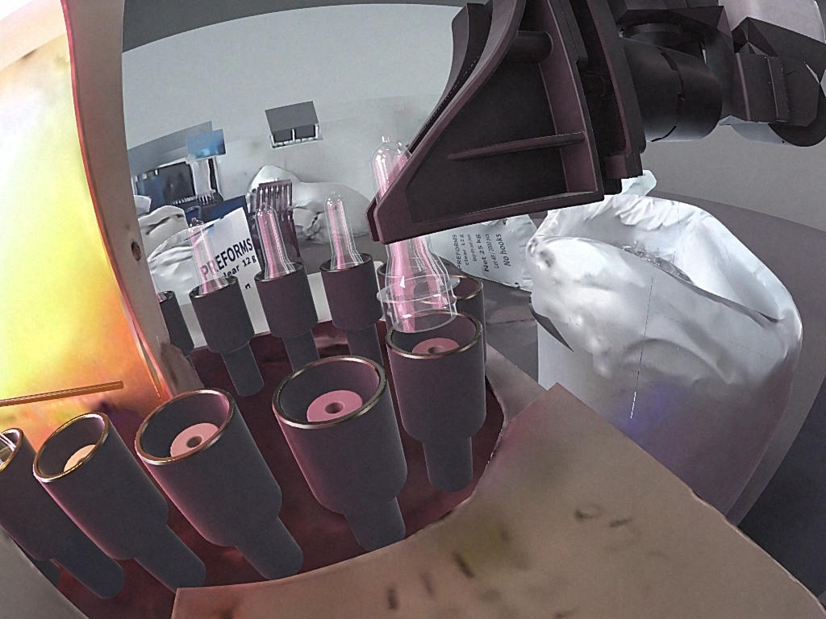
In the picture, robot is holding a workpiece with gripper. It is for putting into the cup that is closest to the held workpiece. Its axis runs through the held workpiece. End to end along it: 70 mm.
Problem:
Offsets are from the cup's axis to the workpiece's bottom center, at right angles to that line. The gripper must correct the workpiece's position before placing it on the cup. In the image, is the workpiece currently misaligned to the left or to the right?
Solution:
To the left
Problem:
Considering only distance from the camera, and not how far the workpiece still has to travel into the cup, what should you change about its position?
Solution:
Move it farther from the camera
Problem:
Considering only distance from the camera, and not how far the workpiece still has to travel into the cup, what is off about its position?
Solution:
It is too close to the camera
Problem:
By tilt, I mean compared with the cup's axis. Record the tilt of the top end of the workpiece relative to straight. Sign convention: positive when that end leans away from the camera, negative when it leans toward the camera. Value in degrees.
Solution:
6.8°
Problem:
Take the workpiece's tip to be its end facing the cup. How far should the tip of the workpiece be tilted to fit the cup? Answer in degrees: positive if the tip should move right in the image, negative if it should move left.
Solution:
-3.9°
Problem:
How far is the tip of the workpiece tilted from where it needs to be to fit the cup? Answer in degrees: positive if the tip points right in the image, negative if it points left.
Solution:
+3.9°
